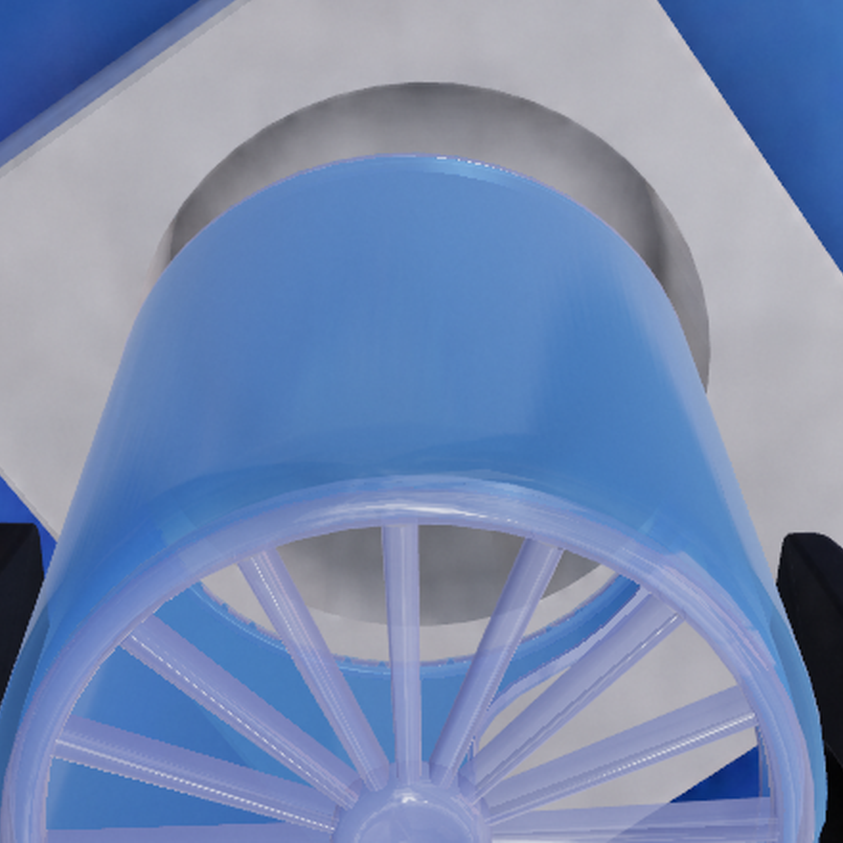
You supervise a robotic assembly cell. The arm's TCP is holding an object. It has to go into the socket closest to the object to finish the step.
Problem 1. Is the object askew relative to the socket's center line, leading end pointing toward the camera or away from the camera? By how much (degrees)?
5° toward
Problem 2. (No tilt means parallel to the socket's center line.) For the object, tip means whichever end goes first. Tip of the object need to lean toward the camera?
No
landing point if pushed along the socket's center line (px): (405, 366)
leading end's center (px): (408, 427)
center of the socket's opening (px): (424, 364)
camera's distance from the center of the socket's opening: 16.9 cm
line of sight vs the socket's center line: 22°
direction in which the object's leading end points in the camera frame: [-0.04, -0.30, 0.95]
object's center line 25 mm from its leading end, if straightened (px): (414, 555)
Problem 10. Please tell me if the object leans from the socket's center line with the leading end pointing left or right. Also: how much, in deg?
1° right
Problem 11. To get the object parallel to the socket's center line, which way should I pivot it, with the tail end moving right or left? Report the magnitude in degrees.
1° right
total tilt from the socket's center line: 5°
